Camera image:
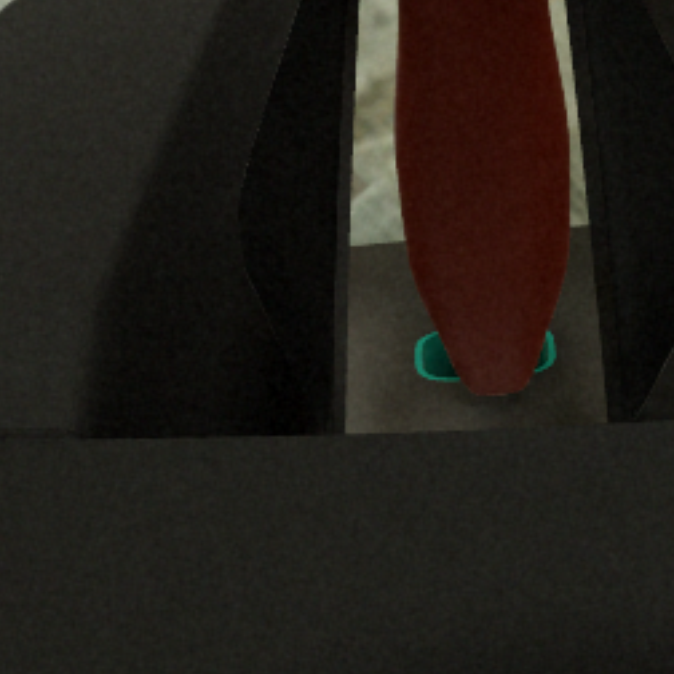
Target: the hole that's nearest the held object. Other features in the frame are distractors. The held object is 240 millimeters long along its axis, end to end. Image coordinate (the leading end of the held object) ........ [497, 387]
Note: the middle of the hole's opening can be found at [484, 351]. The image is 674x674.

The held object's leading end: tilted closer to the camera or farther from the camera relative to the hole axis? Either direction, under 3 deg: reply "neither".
Farther
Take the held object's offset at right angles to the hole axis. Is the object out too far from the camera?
No
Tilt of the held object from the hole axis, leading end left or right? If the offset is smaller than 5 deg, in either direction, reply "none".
none
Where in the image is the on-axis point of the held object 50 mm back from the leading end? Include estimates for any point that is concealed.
[485, 204]
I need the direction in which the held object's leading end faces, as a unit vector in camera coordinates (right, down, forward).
[0.03, 0.56, 0.83]
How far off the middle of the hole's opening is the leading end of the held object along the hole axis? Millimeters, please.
3.2 mm
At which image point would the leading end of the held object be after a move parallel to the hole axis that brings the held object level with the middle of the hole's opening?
[498, 398]
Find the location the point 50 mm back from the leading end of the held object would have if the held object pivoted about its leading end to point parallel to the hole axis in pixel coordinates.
[481, 167]
